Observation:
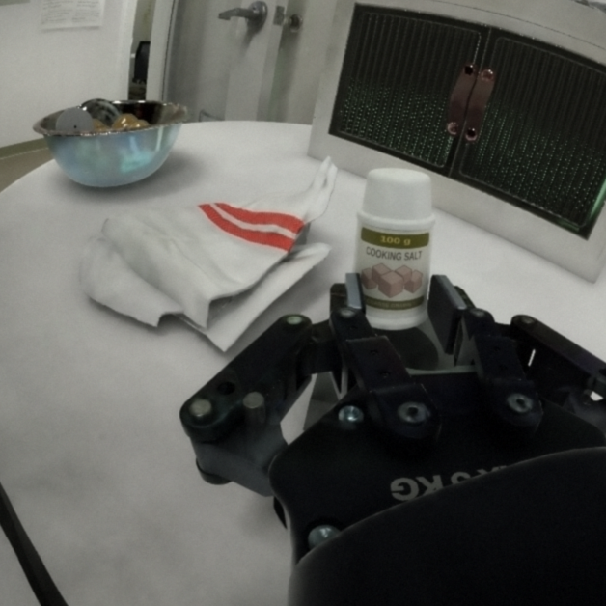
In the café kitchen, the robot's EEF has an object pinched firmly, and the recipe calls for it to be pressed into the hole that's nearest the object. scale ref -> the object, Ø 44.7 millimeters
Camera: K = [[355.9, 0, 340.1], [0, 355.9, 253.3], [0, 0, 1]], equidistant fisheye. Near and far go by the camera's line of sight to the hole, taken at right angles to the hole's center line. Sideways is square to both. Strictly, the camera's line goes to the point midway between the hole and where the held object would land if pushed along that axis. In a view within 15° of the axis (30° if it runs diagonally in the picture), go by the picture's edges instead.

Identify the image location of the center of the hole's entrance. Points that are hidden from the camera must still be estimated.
(396, 348)
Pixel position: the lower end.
(387, 307)
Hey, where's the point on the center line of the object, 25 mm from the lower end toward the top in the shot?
(391, 263)
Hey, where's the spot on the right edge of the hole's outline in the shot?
(438, 364)
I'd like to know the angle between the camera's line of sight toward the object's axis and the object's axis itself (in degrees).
61.0
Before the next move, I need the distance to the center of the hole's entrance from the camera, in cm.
19.3 cm
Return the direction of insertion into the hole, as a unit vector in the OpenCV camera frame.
[-0.19, 0.84, 0.51]
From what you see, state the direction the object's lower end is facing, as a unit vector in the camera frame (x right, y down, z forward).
[-0.04, 0.93, 0.36]
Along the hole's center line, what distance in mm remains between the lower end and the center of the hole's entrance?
18.3 mm
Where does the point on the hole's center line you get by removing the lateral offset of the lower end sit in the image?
(406, 323)
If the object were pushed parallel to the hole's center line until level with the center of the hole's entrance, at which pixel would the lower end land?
(378, 332)
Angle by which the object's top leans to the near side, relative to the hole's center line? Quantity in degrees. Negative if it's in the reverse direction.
-6.5
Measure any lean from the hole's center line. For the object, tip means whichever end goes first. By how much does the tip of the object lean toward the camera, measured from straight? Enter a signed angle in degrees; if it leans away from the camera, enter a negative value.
6.5°
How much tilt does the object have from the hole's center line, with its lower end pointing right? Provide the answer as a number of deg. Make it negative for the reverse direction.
11.7
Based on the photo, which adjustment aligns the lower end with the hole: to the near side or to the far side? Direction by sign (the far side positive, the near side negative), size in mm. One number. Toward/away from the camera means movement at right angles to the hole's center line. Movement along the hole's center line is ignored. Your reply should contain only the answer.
-7.2
